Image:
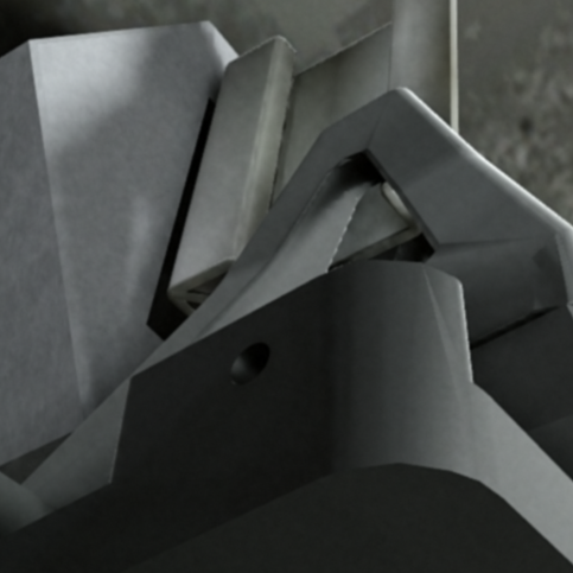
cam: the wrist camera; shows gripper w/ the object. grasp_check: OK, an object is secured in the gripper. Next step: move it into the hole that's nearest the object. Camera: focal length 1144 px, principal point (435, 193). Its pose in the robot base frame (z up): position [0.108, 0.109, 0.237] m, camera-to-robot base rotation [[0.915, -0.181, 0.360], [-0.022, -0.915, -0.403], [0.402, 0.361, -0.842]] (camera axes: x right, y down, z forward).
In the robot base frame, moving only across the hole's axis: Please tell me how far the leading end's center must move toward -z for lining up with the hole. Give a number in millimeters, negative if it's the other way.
-5

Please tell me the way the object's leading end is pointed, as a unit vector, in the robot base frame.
[-0.72, -0.49, -0.49]

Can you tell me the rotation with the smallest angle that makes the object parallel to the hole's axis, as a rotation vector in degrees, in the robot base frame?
[-1, 2, -1]

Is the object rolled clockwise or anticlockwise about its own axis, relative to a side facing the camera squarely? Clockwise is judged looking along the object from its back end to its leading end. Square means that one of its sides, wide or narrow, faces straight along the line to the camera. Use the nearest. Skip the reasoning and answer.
anticlockwise

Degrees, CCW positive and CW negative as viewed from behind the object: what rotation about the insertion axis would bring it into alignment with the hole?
-1.9°

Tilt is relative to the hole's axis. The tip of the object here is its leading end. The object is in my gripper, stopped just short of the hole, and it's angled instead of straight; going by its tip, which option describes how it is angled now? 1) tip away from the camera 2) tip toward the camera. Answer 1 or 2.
1

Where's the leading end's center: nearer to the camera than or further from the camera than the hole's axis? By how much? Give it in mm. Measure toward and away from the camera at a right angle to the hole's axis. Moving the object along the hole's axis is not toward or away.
4 mm further

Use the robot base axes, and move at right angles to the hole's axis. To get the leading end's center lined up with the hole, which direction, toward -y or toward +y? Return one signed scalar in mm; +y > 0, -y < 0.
-2

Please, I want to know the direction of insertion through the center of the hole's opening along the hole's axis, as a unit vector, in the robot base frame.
[-0.74, -0.49, -0.46]

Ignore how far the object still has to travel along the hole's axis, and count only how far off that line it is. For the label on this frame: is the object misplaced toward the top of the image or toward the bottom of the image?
Top

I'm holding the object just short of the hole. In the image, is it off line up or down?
up

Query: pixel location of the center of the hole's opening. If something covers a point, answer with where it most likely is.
(274, 293)

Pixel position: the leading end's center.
(286, 258)

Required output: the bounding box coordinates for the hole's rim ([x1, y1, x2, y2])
[146, 96, 362, 512]

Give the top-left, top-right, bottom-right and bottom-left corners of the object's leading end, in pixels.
(222, 66), (374, 234), (357, 469), (161, 293)

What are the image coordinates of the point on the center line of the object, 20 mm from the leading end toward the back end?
(383, 212)

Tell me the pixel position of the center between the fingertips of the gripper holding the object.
(392, 142)

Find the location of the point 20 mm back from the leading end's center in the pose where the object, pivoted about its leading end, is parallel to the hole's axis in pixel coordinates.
(384, 210)

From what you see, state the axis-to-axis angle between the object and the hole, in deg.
2.3
